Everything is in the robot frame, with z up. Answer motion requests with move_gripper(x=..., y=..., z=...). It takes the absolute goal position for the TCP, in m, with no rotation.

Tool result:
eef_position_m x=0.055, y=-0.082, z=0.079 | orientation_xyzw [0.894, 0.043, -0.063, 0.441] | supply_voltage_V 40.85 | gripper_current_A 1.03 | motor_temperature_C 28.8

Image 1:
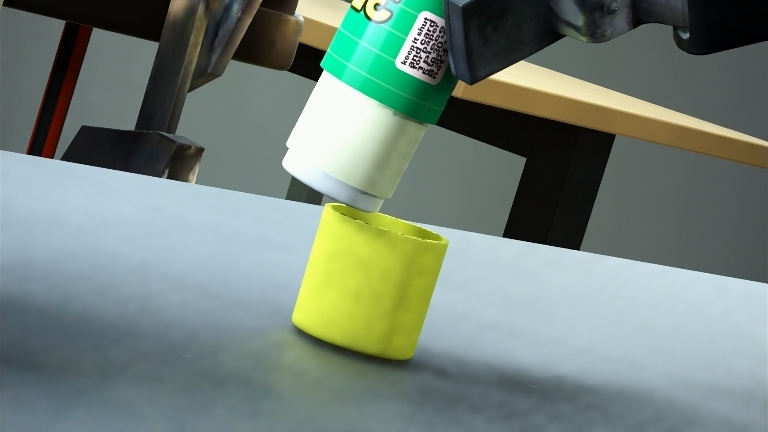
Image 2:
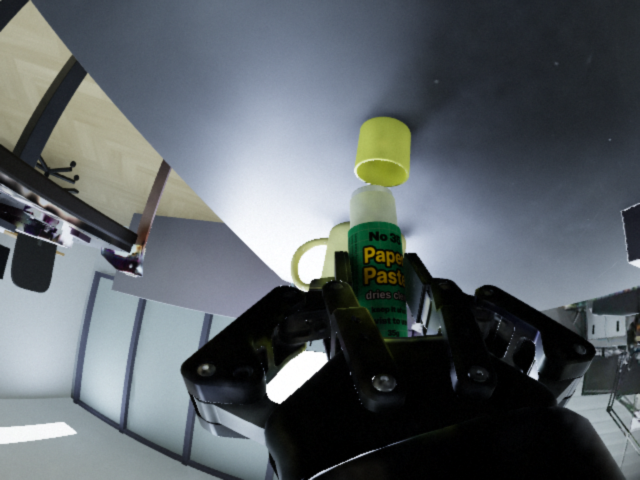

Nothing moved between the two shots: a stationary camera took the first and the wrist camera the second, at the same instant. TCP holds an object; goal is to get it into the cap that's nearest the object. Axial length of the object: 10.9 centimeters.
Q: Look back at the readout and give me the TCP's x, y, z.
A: x=0.055, y=-0.082, z=0.079
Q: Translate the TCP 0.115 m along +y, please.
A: move_gripper(x=0.055, y=0.033, z=0.079)
